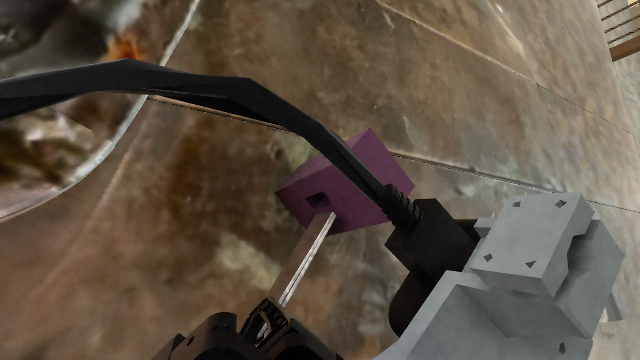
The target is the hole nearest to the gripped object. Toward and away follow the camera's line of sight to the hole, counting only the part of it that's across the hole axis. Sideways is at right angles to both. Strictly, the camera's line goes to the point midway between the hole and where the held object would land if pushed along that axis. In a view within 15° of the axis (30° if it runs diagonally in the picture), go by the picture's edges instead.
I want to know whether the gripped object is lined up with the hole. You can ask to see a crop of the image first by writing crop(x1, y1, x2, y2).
crop(250, 160, 390, 300)
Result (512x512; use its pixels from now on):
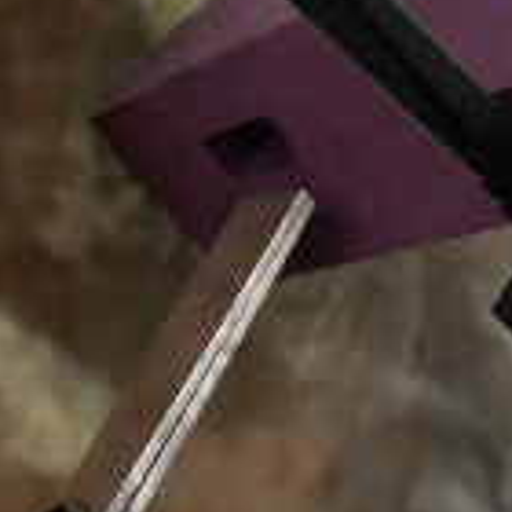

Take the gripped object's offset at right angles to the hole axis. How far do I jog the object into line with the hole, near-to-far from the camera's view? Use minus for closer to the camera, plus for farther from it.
+4.6 mm

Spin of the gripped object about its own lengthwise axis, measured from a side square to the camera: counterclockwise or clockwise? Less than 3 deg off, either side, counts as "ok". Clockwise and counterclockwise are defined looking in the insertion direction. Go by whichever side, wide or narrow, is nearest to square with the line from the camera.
Clockwise

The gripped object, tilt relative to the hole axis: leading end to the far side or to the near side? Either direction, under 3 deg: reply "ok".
ok

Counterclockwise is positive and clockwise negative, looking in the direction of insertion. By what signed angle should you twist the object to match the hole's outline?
+10°

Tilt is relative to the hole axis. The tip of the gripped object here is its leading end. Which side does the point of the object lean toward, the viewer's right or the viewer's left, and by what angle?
The viewer's left, 7°
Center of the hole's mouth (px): (249, 149)
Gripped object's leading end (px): (279, 199)
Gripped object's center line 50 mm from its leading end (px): (123, 464)
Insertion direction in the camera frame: [0.54, -0.61, 0.58]
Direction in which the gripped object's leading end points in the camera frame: [0.45, -0.69, 0.57]
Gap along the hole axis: 6.8 mm
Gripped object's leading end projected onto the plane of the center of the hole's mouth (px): (301, 172)
